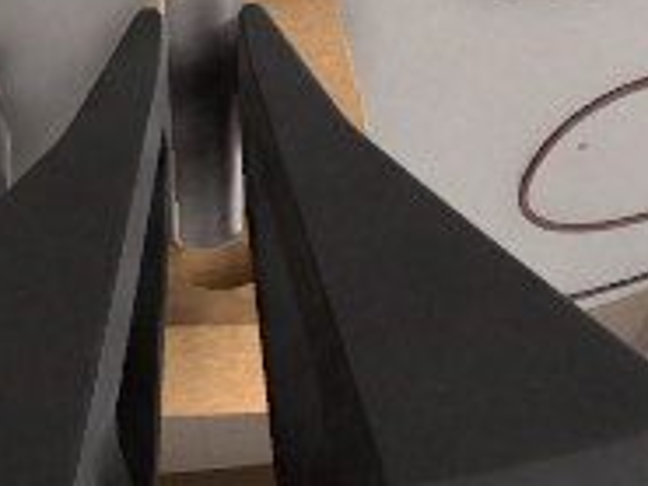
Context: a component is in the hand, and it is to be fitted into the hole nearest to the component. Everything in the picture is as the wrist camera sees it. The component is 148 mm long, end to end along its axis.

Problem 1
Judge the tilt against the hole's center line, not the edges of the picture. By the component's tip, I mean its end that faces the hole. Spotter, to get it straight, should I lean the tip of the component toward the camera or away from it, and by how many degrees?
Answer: Away from the camera, 2.7°
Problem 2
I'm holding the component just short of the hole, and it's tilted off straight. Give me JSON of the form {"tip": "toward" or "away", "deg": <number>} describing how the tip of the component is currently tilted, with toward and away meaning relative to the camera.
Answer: {"tip": "toward", "deg": 2.7}
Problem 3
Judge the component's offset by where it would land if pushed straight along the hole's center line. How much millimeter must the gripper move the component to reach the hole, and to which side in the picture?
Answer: 2 mm to the right
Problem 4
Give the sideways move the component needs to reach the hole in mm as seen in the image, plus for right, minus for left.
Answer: +2 mm
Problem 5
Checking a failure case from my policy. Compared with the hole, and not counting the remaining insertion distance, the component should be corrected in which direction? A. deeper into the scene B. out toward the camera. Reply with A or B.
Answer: B
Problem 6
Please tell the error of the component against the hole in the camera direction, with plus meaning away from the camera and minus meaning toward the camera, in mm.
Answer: +3 mm
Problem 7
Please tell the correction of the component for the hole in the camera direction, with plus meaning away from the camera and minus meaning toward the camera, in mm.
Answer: -3 mm
